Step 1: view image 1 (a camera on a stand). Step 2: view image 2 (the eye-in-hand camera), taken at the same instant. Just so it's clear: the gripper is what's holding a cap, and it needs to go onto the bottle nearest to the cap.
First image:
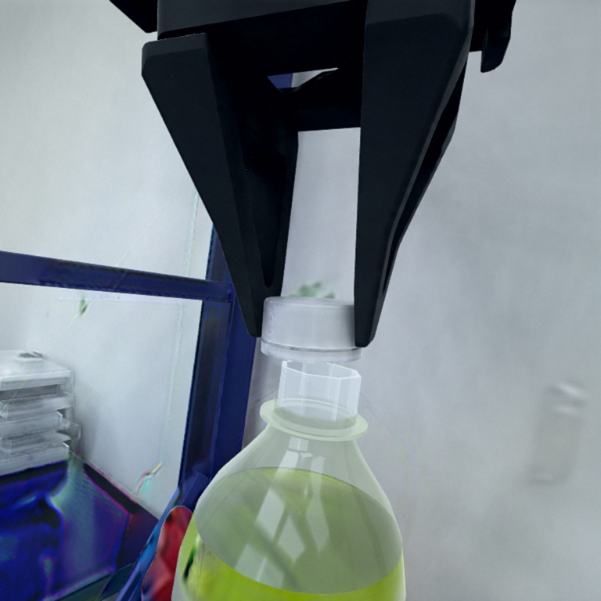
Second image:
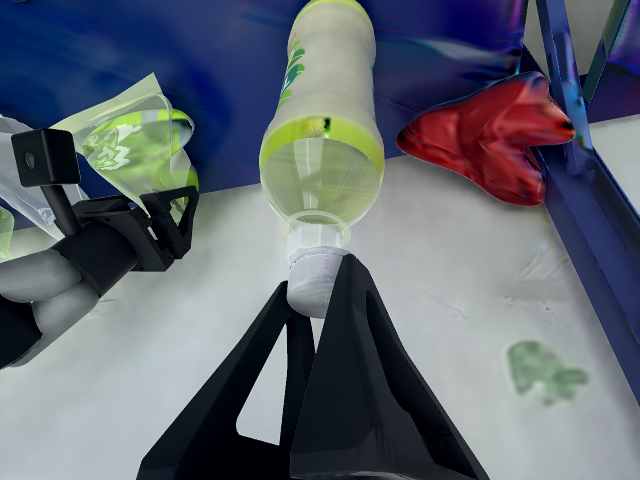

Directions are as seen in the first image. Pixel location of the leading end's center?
(311, 351)

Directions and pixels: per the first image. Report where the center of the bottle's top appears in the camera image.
(320, 368)

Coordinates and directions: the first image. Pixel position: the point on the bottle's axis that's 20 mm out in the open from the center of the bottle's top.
(329, 301)

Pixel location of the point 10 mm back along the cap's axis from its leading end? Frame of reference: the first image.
(313, 319)

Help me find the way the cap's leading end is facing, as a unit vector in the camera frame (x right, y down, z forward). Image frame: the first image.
[-0.06, 1.00, 0.07]

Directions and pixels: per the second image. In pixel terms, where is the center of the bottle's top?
(314, 261)

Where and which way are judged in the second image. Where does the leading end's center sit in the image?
(325, 269)

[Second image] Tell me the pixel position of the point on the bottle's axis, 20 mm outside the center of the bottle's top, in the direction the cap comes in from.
(311, 303)

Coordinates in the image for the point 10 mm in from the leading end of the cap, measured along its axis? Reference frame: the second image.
(325, 289)

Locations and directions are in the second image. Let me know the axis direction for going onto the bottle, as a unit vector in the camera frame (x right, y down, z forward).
[0.04, -0.81, 0.59]

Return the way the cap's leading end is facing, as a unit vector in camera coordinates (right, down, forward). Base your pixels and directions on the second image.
[0.04, -0.75, 0.66]

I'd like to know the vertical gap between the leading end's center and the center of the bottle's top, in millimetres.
4.0

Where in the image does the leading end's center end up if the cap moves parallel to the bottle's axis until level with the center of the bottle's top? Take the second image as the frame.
(326, 261)

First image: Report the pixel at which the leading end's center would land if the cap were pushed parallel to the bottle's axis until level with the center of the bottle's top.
(309, 364)

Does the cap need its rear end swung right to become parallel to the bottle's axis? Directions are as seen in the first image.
yes

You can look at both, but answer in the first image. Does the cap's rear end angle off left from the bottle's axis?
yes

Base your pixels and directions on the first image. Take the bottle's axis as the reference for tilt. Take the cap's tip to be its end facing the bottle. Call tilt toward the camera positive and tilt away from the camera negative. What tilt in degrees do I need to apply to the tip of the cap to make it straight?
+3°

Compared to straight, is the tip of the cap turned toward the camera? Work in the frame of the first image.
No

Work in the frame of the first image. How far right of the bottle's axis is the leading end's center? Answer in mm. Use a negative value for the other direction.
-3.3

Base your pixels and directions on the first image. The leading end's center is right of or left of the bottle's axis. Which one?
left

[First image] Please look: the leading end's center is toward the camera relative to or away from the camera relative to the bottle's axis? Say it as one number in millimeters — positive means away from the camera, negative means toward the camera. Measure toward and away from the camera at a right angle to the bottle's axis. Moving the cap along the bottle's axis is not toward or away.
4.1

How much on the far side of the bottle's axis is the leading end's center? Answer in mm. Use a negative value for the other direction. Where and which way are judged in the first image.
4.1

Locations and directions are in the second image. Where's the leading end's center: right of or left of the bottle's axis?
right

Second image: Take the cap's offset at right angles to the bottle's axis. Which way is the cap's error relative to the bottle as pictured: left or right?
Right
